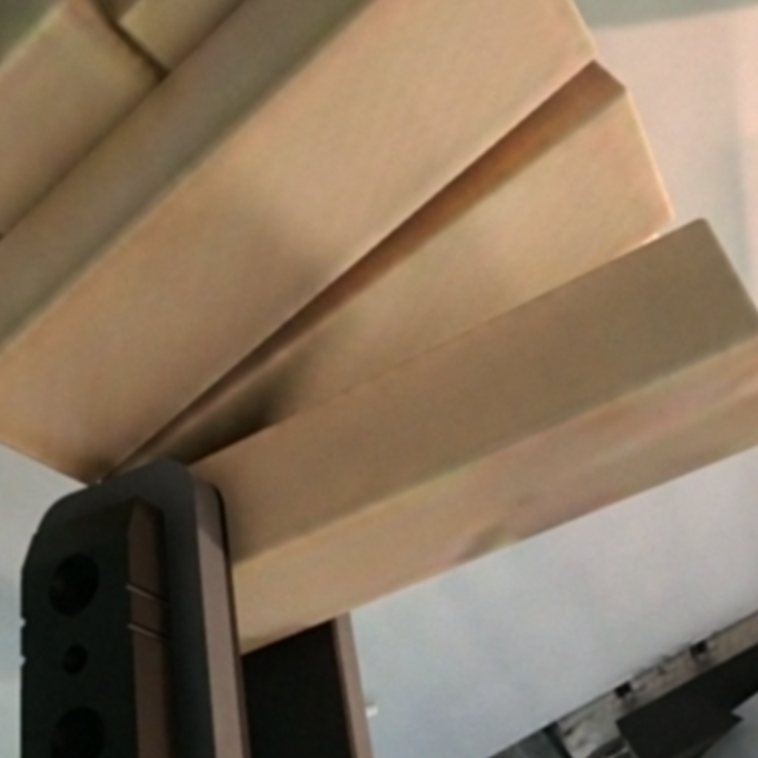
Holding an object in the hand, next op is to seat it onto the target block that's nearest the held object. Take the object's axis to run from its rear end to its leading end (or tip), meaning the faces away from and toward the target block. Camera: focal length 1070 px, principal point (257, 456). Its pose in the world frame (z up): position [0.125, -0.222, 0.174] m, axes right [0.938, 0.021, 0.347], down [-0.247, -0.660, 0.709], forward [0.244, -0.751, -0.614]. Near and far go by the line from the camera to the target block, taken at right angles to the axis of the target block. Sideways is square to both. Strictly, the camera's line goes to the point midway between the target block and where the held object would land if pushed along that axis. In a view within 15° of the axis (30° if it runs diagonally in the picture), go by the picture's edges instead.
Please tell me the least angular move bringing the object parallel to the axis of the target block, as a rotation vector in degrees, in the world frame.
[-10, 9, 0]
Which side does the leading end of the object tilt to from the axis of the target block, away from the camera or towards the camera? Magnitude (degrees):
4° towards
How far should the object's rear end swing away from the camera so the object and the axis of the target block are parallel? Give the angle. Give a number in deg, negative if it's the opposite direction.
-4
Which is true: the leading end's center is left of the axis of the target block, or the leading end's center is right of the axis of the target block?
Left
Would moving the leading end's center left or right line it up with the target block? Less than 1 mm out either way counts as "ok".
Right
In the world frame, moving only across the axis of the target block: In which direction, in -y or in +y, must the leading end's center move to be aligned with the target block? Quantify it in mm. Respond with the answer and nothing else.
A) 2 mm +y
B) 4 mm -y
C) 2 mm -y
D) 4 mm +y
A
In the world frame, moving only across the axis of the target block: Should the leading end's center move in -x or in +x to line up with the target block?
+x
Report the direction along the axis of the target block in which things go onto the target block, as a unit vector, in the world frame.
[0.00, 0.00, -1.00]
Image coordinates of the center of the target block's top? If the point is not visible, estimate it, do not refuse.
(391, 352)
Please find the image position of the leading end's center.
(407, 421)
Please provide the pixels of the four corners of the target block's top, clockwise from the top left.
(95, 486), (632, 83), (682, 220), (208, 557)
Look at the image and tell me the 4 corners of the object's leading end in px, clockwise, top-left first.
(91, 510), (704, 211), (740, 328), (201, 567)
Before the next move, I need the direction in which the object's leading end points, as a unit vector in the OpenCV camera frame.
[-0.19, -0.84, 0.51]
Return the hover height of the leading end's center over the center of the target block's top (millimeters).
10
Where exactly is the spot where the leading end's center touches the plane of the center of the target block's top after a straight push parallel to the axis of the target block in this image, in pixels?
(373, 366)
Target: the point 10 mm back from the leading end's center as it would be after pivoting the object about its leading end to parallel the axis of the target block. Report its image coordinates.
(446, 482)
